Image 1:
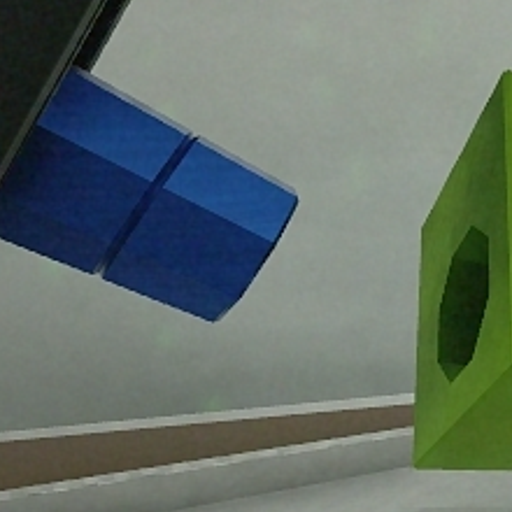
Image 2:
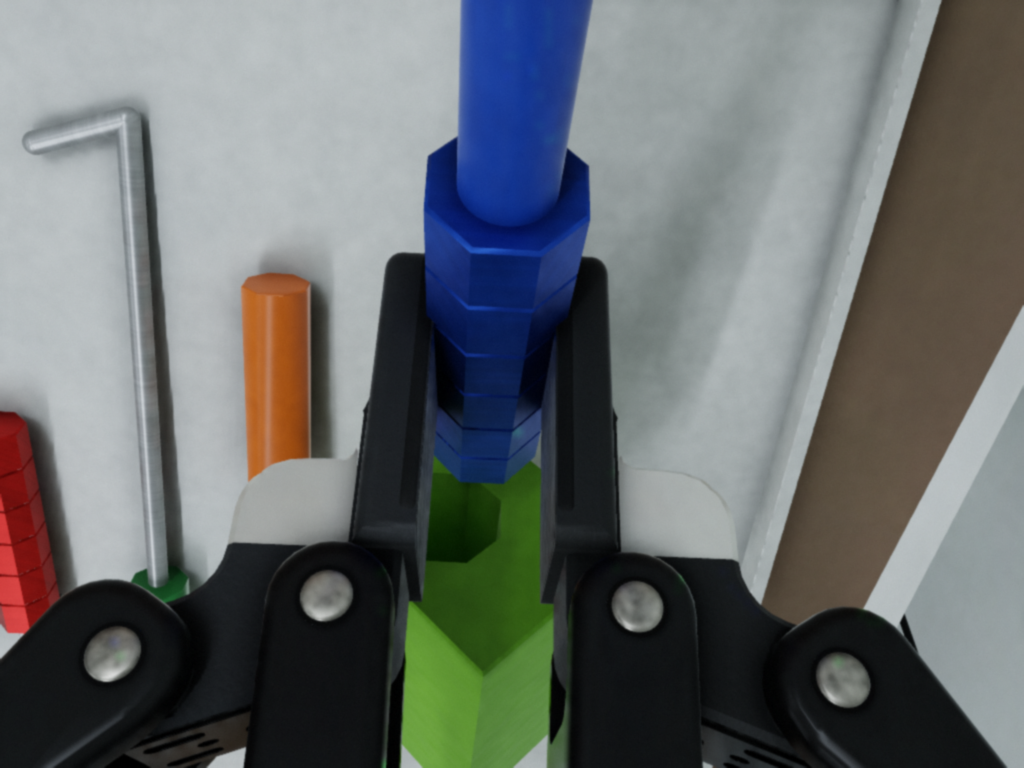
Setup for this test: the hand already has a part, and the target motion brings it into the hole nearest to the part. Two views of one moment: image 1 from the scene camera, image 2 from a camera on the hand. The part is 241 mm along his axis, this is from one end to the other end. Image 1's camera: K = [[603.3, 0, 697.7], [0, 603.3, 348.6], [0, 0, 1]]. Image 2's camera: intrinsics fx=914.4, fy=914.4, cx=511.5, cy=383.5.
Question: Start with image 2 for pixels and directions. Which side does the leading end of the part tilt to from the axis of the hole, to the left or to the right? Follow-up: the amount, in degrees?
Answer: 1 degree right
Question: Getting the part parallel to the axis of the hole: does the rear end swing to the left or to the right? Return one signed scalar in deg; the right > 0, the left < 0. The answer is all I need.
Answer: 1
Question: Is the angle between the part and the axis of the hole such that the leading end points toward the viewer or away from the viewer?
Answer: away
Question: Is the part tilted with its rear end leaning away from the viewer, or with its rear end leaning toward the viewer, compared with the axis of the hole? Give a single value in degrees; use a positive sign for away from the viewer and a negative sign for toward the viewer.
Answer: -19
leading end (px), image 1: [259, 254]
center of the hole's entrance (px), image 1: [461, 303]
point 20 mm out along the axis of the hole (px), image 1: [266, 267]
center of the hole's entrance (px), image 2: [445, 515]
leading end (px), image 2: [483, 435]
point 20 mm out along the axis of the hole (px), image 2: [451, 436]
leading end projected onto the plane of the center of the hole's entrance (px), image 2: [475, 517]
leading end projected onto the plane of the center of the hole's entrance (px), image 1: [452, 291]
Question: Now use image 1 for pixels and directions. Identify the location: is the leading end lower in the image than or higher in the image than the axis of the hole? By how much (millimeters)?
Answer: 1 mm higher
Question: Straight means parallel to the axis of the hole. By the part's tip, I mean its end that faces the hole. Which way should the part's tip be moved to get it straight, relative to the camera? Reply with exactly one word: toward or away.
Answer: toward
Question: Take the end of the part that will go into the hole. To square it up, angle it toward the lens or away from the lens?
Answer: Toward the lens
